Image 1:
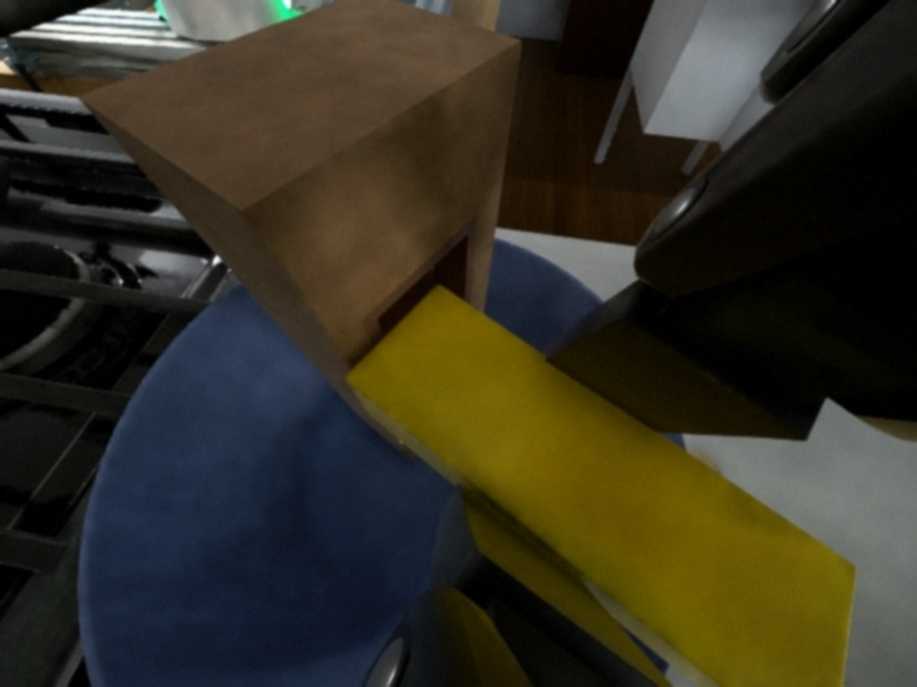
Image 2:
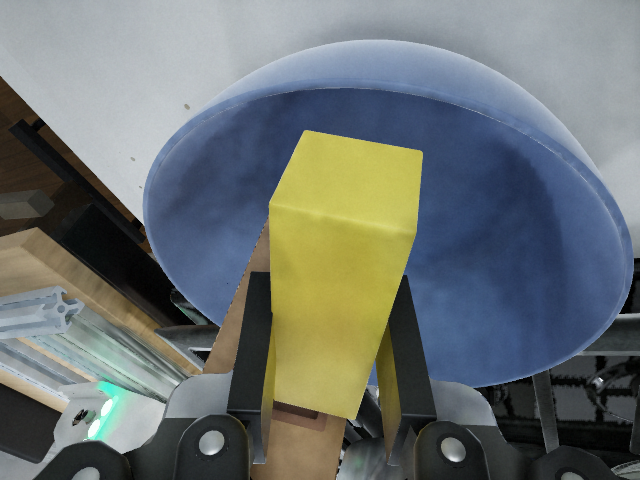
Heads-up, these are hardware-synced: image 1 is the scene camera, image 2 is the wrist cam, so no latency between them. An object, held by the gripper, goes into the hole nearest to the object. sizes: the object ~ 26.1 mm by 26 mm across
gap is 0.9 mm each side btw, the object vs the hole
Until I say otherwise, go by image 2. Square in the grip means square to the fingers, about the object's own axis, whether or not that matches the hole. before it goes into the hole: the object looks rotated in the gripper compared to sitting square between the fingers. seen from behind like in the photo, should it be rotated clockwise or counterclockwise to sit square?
counterclockwise
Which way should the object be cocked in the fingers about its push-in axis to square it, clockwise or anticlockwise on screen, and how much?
anticlockwise, 12°
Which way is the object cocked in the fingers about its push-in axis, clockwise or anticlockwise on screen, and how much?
clockwise, 12°
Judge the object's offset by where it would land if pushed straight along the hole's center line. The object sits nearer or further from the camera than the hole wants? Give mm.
Nearer, 1 mm.
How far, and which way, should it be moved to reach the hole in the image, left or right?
12 mm left
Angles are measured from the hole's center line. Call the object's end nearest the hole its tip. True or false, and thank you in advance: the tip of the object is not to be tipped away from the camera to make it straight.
False
